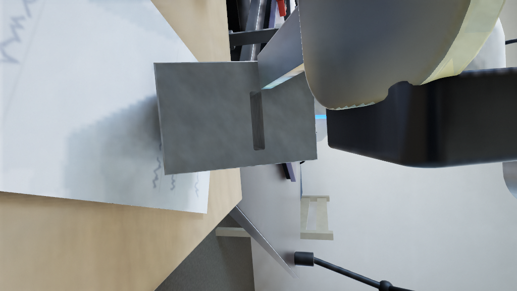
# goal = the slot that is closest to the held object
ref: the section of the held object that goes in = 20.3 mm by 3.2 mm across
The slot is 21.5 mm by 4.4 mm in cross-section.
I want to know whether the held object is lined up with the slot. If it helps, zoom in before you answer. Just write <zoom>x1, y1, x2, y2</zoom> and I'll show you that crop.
<zoom>140, 0, 390, 250</zoom>
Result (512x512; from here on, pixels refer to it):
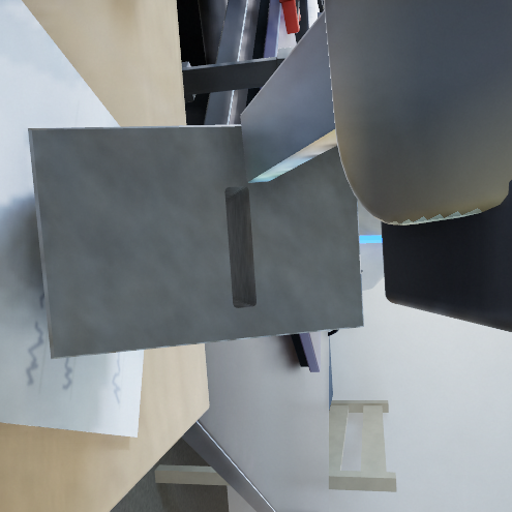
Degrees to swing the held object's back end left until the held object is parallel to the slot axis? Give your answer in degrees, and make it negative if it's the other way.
0.1
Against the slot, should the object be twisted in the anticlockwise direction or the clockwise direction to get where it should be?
clockwise
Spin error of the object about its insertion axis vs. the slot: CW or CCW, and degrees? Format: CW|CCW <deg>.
CCW 2.3
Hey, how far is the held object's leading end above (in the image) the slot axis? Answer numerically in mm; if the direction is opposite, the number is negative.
12
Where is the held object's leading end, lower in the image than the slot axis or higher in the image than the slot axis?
Higher
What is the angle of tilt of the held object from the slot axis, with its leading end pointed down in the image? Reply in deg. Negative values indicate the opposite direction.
-0.6
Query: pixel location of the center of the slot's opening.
[240, 247]
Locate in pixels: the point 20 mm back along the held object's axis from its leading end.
[308, 102]
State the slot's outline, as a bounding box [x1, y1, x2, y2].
[224, 186, 256, 308]
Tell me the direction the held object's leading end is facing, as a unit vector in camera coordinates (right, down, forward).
[-0.21, -0.07, 0.97]
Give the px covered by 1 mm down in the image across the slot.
5.6
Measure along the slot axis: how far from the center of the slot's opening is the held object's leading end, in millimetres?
Unclear when looking along the axis: probably 20 to 31 mm. A side view would help.
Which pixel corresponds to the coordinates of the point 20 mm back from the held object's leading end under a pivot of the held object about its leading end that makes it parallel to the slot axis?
[307, 99]
